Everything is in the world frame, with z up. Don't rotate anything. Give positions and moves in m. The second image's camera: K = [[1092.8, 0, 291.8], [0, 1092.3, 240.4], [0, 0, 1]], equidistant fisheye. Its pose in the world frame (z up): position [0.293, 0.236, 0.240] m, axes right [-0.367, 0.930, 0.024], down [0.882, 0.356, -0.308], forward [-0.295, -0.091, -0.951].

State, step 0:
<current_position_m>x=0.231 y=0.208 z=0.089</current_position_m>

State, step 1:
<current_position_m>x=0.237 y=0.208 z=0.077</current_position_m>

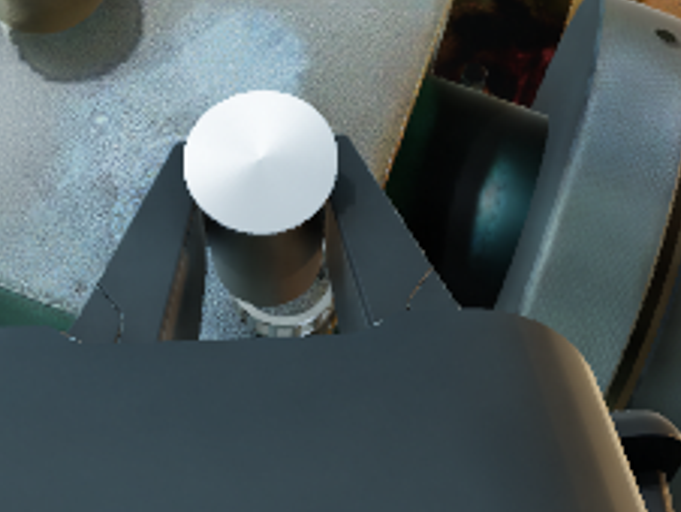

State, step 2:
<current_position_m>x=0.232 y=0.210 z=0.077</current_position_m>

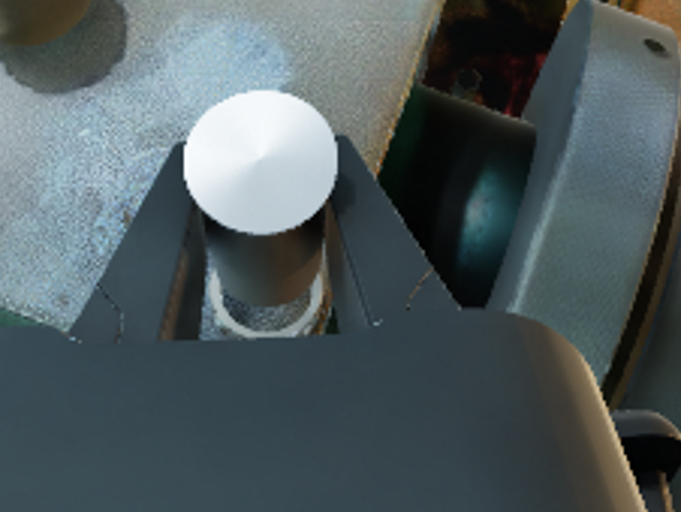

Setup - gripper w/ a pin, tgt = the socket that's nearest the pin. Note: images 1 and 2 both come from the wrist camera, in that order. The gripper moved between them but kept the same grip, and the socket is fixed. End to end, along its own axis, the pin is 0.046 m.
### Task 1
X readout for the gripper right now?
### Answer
0.232

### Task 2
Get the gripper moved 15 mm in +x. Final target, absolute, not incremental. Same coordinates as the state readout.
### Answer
x=0.247 y=0.210 z=0.077

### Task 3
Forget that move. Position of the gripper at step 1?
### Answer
x=0.237 y=0.208 z=0.077
